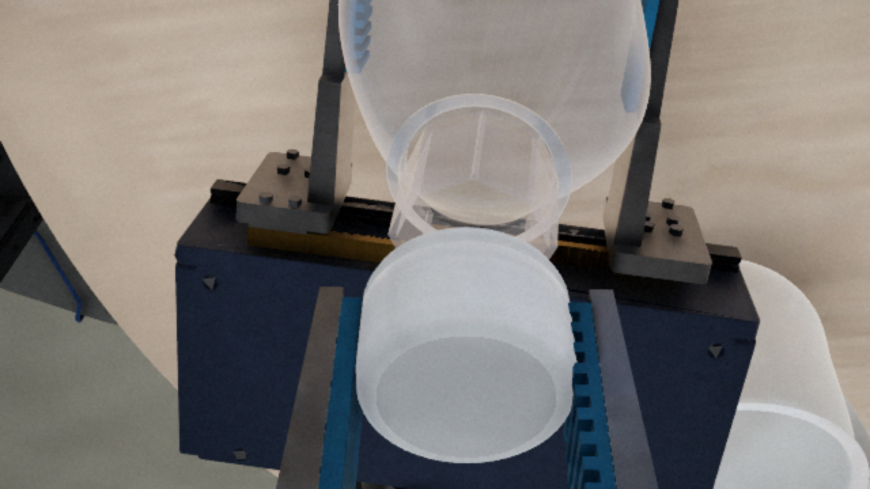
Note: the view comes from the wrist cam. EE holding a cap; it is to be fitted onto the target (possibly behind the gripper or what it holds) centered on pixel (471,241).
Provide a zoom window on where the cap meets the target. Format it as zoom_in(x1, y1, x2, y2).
zoom_in(320, 120, 660, 460)
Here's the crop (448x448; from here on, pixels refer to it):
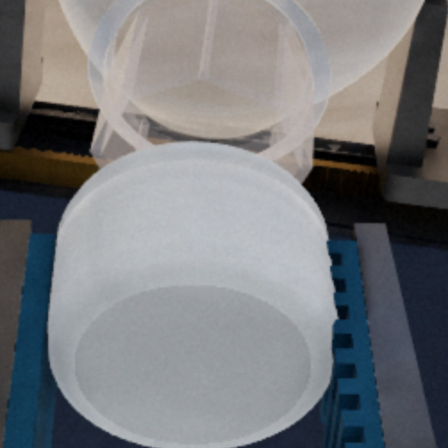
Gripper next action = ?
Swing the cap's back end 5.3° to the left, pivoting on its leading end. Shift the cap 5.9 mm nearer to the camera. Then push it straight on.
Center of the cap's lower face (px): (192,235)
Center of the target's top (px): (199,160)
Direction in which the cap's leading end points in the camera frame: [0.02, -0.63, 0.77]
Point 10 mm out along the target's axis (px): (192,214)
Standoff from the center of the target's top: 7.4 mm
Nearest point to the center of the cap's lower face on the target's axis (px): (194,199)
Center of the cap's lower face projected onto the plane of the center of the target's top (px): (197,195)
